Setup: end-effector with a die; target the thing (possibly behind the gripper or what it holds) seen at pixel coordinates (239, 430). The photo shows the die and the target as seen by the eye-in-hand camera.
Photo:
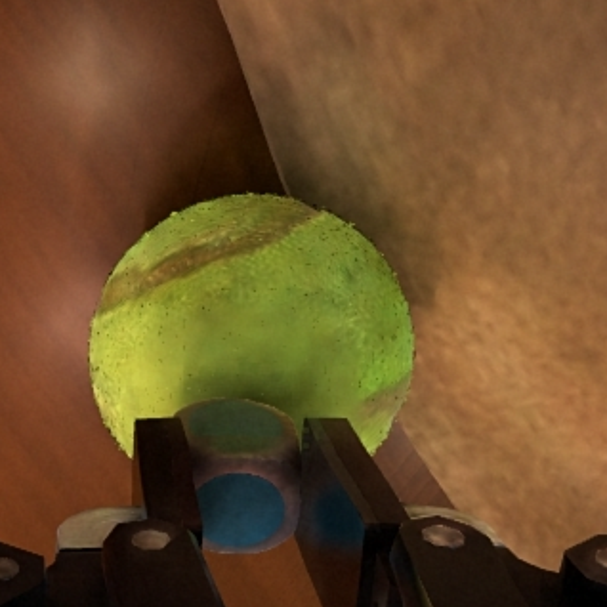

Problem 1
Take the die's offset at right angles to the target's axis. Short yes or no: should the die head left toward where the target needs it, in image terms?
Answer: No
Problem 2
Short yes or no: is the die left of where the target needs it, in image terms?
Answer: Yes
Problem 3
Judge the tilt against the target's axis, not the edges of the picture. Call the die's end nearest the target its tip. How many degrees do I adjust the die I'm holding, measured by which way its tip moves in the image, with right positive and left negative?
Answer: 11°
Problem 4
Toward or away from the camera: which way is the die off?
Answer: Toward the camera
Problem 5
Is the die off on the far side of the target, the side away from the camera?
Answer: No
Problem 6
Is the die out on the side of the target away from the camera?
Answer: No
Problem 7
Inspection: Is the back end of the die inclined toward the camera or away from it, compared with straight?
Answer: The back end is inclined 3° toward the camera.
